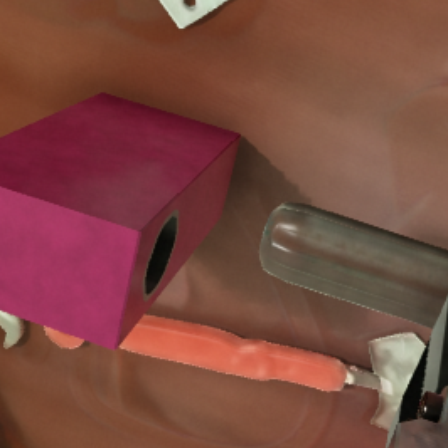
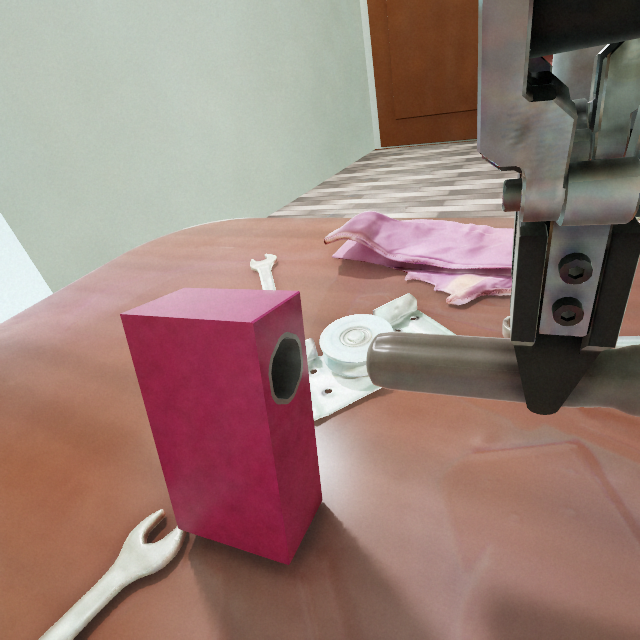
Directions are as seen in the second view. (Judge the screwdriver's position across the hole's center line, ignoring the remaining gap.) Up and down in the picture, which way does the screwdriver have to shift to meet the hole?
Down

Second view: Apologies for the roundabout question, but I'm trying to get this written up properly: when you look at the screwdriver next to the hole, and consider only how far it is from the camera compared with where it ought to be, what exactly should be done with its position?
Move it closer to the camera

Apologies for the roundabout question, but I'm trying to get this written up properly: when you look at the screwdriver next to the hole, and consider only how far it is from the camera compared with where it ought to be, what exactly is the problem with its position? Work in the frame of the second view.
It's too far from the camera
